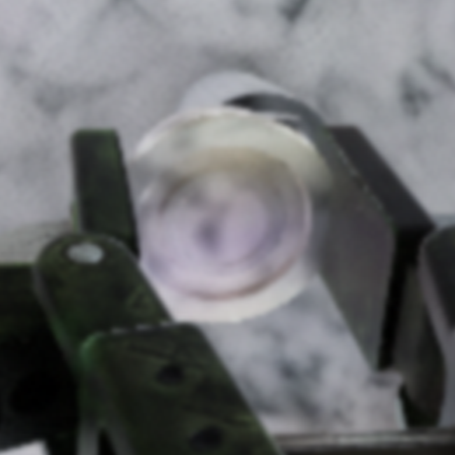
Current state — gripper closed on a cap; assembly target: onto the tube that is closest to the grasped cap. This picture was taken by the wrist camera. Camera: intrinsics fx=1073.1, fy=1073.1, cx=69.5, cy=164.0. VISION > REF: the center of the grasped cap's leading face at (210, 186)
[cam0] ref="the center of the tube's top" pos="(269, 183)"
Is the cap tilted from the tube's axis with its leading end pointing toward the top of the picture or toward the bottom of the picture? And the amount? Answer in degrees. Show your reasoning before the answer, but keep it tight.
Leading end at (210, 186)
10 mm back along its center line: (220, 217)
If it were straight, that would be at (215, 196)
The difference has a component of 21.1 px toward the bottom of the picture
At about 6.5 px/mm, that's 21.1 / 6.5 = 3.2 mm
Its rear end leans asin(3.2 / 10) = 19° that way, so its leading end points toward the top of the picture
=> Up, 19°

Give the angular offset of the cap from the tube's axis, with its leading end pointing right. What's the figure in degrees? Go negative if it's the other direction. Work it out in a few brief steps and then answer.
Leading end at (210, 186)
10 mm back along its center line: (220, 217)
If it were straight, that would be at (215, 196)
The difference has a component of 5.9 px right
At about 6.64 px/mm, that's 5.9 / 6.64 = 0.9 mm
Its rear end leans asin(0.9 / 10) = 5° that way, so its leading end points left
=> -5

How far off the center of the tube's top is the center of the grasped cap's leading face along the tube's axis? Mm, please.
Hard to tell from nearly end-on: roughly 0 to 17 mm. A side view would help.
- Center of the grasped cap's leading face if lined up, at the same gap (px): (276, 192)
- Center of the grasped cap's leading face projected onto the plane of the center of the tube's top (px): (207, 178)
